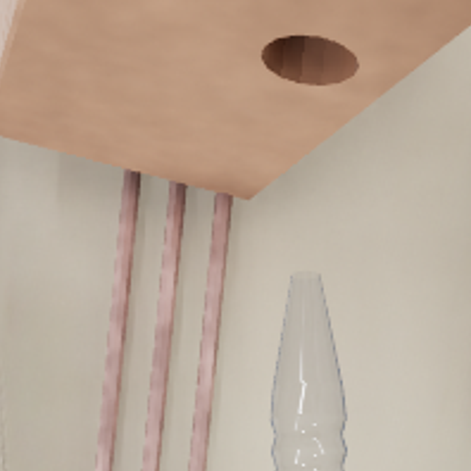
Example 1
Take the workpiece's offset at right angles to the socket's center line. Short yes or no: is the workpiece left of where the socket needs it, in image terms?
No
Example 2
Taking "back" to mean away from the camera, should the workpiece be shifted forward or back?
forward
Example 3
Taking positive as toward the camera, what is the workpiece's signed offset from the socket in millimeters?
-3.9 mm
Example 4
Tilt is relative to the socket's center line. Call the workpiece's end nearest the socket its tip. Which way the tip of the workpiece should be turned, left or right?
It should be turned to the right.
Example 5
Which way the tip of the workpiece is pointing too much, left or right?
It points too much to the left.
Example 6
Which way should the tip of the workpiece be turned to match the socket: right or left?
Right
